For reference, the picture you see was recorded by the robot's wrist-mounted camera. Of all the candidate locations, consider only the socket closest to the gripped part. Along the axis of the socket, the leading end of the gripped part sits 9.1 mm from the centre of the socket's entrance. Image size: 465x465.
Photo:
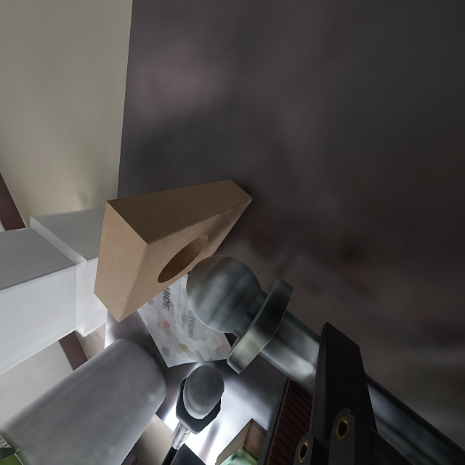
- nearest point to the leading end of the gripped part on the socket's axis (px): (192, 267)
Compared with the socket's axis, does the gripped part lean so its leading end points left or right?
left
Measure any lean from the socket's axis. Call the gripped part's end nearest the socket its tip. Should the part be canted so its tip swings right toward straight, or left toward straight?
Right
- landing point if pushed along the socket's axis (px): (187, 260)
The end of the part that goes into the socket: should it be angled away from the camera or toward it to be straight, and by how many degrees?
Toward the camera, 7°
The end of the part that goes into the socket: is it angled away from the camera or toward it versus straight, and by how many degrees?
Away from the camera, 7°
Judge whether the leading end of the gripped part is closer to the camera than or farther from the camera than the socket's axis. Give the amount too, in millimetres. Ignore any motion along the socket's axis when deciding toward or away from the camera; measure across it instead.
Unclear from this view: somewhere between 6 mm farther and 19 mm farther. A closer look or another angle would help.
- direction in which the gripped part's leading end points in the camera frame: [-0.80, -0.55, 0.25]
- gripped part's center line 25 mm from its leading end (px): (218, 286)
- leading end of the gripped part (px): (194, 268)
